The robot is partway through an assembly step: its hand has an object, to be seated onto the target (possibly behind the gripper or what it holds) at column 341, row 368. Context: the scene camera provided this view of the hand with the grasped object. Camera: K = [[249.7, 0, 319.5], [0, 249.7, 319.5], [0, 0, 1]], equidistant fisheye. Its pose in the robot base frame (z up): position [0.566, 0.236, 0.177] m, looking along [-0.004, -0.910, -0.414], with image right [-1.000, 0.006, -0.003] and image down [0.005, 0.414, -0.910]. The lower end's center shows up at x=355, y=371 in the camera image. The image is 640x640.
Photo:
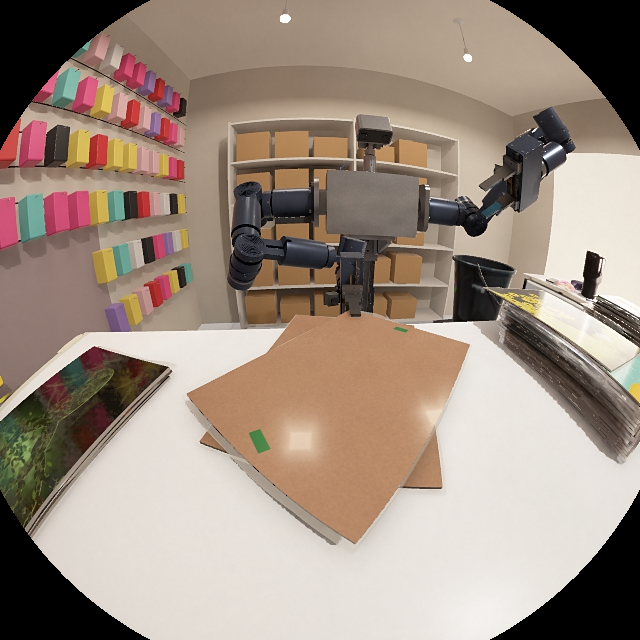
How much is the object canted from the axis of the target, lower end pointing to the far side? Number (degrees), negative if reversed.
-1
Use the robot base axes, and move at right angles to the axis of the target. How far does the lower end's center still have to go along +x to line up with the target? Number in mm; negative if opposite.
+13.1
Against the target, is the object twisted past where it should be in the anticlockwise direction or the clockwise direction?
clockwise
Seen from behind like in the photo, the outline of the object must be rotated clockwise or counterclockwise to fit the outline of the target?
counterclockwise
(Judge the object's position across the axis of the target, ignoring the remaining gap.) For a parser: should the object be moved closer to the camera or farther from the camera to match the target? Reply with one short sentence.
It should be moved farther from the camera.
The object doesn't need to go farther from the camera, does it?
Yes, it does.
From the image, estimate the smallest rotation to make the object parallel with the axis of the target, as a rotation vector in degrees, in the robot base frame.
[-1, -1, 0]
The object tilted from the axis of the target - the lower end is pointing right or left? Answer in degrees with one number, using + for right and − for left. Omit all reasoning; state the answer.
+1
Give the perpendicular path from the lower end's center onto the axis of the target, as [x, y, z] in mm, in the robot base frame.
[13.1, -22.3, 0.0]
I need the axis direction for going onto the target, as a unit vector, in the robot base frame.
[0.00, 0.00, -1.00]
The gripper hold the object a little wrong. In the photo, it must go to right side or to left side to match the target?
Left side
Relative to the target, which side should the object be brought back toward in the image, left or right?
Left
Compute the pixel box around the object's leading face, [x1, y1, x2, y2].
[183, 309, 472, 551]
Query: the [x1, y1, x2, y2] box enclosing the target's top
[198, 314, 443, 487]
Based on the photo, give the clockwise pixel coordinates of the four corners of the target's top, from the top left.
x=296, y=314, x=414, y=325, x=443, y=487, x=198, y=441
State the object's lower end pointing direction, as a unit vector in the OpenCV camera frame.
[0.02, 0.91, 0.40]
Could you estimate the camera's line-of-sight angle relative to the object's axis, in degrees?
55
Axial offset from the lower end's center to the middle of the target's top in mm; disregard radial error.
11.7 mm
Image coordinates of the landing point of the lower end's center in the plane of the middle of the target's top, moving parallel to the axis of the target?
x=354, y=380
